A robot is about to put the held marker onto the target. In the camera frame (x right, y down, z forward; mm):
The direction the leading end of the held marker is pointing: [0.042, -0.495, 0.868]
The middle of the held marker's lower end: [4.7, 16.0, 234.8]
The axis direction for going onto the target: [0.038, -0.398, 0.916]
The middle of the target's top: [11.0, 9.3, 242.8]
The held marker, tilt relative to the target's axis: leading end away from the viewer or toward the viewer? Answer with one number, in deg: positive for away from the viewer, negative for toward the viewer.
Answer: -6.2
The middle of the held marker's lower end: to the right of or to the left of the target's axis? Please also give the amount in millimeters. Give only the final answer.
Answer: Left, 5.8 mm
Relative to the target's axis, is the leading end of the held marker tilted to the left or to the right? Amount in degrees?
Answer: Right, 0.2°
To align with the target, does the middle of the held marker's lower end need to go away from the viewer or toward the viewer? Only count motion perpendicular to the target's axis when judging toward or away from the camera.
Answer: Toward
